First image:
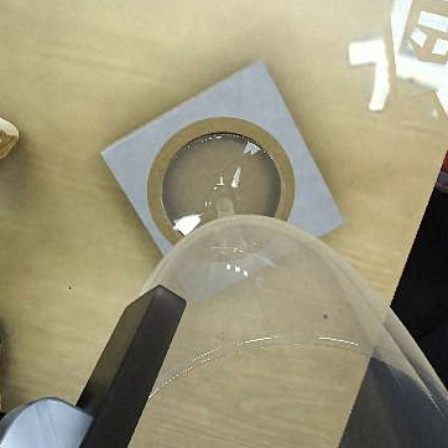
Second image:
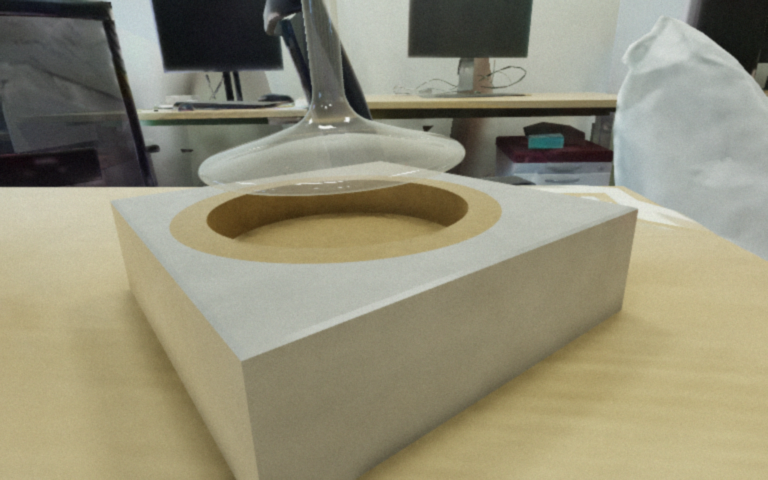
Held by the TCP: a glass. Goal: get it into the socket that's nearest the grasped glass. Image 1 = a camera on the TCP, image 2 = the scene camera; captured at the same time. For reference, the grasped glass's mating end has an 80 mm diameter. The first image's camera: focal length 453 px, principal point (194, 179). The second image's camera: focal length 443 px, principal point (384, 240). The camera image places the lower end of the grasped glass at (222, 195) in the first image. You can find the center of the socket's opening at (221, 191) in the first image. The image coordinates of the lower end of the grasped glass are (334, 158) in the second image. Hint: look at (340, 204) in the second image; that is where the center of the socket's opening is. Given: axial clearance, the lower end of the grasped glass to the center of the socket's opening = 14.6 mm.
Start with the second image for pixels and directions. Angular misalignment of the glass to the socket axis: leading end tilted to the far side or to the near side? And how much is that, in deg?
Far side, 3°

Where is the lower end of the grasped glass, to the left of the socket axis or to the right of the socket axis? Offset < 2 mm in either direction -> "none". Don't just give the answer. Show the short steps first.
Leading end at (334, 158), socket at (340, 204)
Gap along the axis ≈ 14.6 mm
Pushed straight in, it lands at (337, 204)
Its miss has a component of 2.9 px left
Scale that way ≈ 3.13 px/mm
Offset = 2.9 / 3.13 = 0.9 mm
So: none
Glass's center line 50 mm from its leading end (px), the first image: (228, 224)
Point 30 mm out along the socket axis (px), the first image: (226, 203)
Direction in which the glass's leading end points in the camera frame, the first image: [0.00, -0.27, 0.96]
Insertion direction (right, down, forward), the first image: [-0.04, -0.21, 0.98]
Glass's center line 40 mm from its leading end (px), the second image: (320, 15)
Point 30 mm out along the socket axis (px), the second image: (334, 107)
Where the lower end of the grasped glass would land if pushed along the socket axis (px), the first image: (220, 190)

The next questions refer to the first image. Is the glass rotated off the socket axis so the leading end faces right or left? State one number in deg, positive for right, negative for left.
+2
